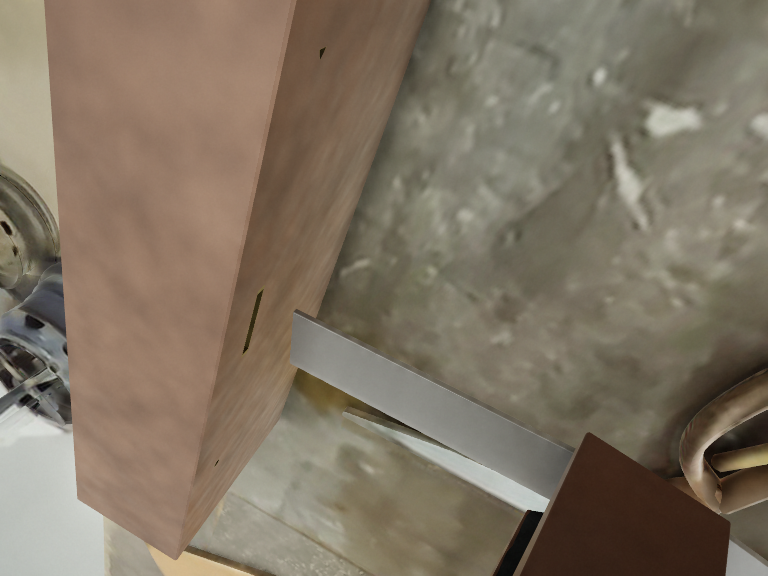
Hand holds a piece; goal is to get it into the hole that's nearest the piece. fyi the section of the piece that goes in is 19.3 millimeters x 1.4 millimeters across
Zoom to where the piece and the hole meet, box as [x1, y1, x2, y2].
[210, 146, 640, 576]
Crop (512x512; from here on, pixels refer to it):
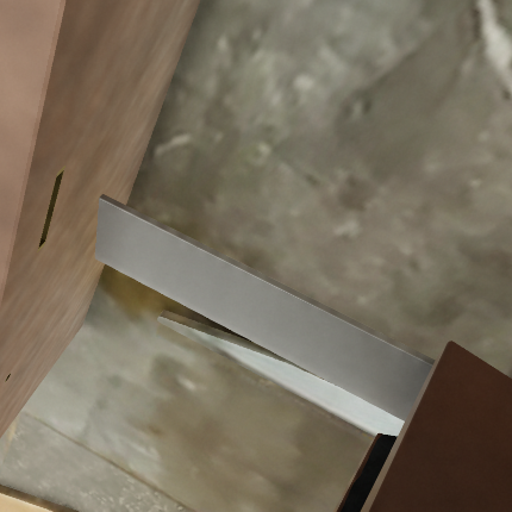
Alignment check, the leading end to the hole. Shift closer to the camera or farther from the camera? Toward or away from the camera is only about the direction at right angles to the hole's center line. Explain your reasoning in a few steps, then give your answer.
Leading end at [97, 226], hole at [50, 211]
Gap along the axis ≈ 8.1 mm
Pushed straight in, it lands at [61, 206]
Its miss has a component of 7.2 px farther from the camera
Scale that way ≈ 1.33 px/mm
Offset = 7.2 / 1.33 = 5.4 mm
So: closer
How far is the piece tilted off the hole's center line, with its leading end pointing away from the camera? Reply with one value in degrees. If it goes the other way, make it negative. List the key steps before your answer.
Leading end at [97, 226]
50 mm back along its center line: [331, 351]
If it were straight, that would be at [324, 356]
The difference has a component of 6.1 px closer to the camera
At about 1.05 px/mm, that's 6.1 / 1.05 = 5.8 mm
Its back end leans asin(5.8 / 50) = 7° that way, so its leading end points farther from the camera
So: 7
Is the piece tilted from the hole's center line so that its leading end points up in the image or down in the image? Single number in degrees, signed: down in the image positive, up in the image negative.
2
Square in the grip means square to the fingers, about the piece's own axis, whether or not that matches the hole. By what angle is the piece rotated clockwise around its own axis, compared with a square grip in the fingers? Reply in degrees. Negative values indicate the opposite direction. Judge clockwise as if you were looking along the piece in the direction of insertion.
-5
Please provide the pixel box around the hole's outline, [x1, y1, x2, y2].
[38, 169, 64, 248]
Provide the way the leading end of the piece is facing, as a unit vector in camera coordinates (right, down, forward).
[-0.88, -0.43, 0.20]
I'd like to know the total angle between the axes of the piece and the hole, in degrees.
7°
